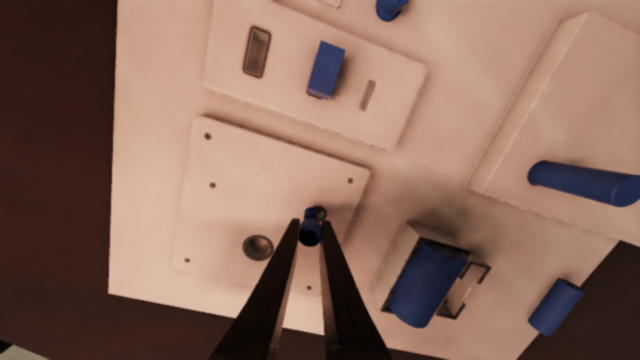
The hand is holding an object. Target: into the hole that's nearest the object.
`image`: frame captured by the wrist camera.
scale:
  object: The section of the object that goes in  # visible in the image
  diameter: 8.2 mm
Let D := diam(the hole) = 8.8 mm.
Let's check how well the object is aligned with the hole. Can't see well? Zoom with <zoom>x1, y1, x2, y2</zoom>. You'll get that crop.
<zoom>260, 160, 360, 260</zoom>
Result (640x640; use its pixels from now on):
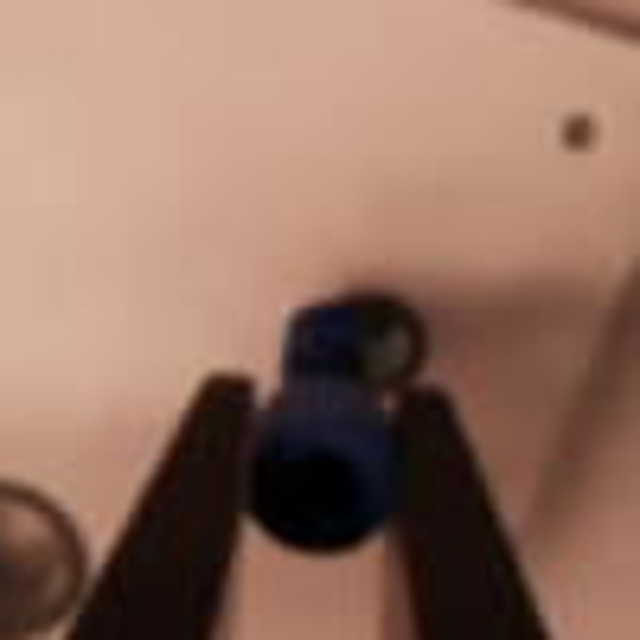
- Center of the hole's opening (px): (367, 347)
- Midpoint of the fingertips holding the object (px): (308, 405)
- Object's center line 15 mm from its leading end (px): (322, 411)
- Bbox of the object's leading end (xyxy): [283, 301, 362, 373]
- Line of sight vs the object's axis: 26°
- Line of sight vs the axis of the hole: 27°
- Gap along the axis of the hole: 3 mm
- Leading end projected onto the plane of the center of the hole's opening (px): (323, 326)
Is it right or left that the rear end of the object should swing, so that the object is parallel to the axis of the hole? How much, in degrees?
0°
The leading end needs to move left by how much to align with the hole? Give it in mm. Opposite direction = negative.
-5
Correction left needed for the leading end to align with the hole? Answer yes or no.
No
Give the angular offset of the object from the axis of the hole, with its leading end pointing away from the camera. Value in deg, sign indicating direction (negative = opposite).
0
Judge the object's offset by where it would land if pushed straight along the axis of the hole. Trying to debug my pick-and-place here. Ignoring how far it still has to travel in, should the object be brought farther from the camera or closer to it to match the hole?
Farther
